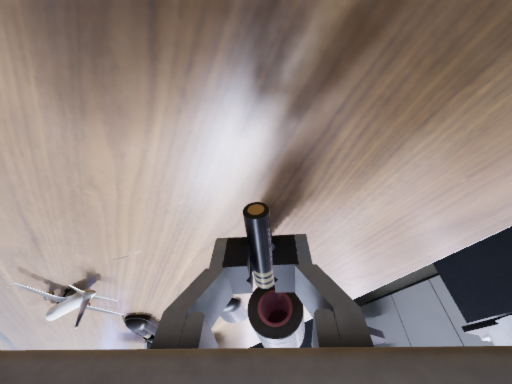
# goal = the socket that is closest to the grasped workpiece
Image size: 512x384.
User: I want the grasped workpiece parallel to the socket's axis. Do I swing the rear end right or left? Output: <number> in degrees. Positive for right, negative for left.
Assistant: -5.6
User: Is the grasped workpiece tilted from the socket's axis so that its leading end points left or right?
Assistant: left
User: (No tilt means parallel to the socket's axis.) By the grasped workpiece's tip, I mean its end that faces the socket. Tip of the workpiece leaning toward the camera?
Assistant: Yes
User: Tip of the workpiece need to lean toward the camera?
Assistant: No
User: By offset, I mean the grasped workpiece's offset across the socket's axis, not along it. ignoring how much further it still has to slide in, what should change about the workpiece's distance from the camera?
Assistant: make it closer
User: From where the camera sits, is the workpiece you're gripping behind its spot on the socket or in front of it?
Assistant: Behind
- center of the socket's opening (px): (274, 307)
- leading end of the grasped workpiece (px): (265, 281)
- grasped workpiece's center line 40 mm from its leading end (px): (256, 218)
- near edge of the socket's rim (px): (279, 322)
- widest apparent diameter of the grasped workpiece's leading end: 21 px
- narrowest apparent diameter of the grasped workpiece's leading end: 18 px
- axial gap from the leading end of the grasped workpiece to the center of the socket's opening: 19 mm
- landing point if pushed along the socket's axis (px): (269, 296)
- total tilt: 11.2°
